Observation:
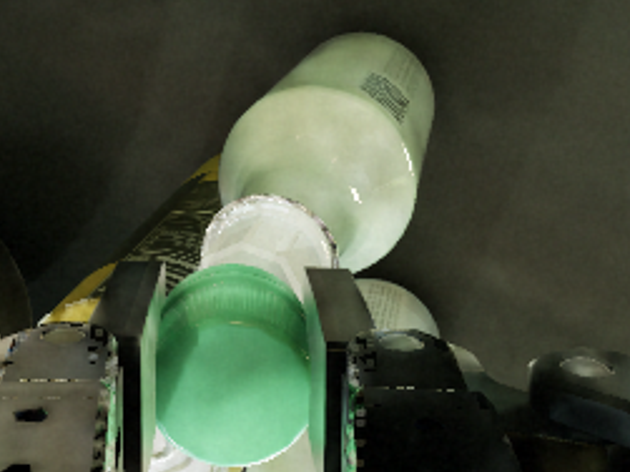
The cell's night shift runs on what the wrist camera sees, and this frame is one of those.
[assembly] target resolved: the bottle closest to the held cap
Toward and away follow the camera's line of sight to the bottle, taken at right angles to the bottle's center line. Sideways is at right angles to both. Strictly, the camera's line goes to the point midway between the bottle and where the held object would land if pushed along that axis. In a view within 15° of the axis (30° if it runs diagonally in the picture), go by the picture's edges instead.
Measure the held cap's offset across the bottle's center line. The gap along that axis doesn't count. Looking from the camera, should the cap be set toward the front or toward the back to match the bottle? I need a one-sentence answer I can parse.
It should be set toward the front.
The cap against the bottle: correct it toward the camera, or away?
toward the camera
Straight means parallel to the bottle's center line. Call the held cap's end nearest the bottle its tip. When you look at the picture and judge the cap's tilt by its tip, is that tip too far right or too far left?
The tip is too far left.
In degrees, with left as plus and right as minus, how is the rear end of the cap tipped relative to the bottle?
-13°
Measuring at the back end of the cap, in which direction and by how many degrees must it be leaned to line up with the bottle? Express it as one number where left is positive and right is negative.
+13°
